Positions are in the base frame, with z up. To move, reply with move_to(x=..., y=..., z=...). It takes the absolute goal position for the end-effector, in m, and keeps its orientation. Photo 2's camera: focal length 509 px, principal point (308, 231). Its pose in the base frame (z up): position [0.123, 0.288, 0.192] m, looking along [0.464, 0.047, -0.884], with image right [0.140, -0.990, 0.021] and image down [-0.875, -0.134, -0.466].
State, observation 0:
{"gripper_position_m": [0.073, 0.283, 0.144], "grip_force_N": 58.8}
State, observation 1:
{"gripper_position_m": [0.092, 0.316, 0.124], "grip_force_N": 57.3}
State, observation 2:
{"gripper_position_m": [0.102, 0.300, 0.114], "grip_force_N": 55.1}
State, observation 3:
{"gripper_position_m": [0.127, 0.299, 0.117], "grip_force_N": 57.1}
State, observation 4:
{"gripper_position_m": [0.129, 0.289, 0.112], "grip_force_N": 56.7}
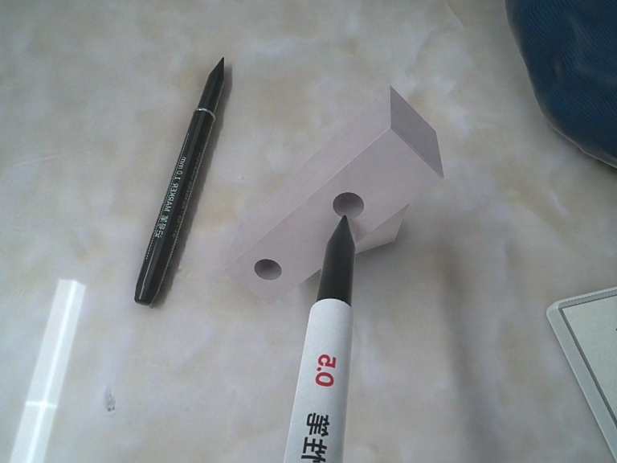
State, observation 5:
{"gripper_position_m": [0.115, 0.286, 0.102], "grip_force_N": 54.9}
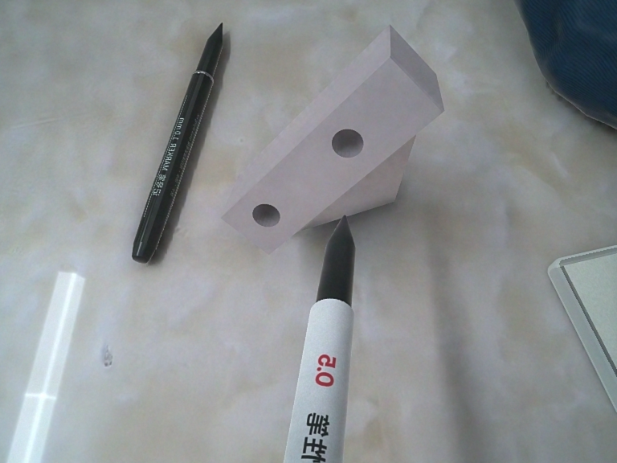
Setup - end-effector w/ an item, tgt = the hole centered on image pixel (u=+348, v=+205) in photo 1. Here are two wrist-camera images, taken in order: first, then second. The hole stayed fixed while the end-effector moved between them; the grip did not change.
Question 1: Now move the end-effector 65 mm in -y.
move_to(x=0.115, y=0.221, z=0.102)
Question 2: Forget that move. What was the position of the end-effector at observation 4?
[0.129, 0.289, 0.112]
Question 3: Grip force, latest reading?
54.9 N
